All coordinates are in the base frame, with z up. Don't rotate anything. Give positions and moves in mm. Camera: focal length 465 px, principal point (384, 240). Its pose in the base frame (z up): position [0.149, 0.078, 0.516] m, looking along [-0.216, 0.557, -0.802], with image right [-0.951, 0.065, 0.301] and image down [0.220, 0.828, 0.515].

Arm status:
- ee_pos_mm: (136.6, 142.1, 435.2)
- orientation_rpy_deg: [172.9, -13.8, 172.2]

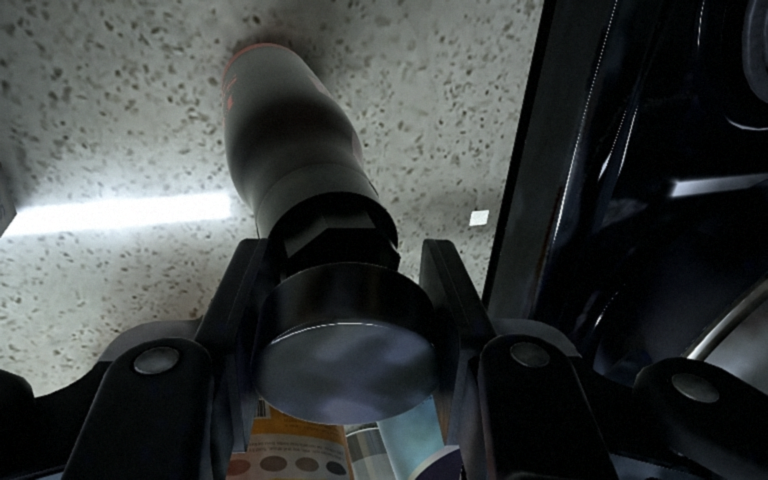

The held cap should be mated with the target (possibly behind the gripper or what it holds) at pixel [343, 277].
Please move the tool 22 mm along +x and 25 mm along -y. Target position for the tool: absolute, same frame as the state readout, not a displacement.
(158.6, 117.1, 435.2)
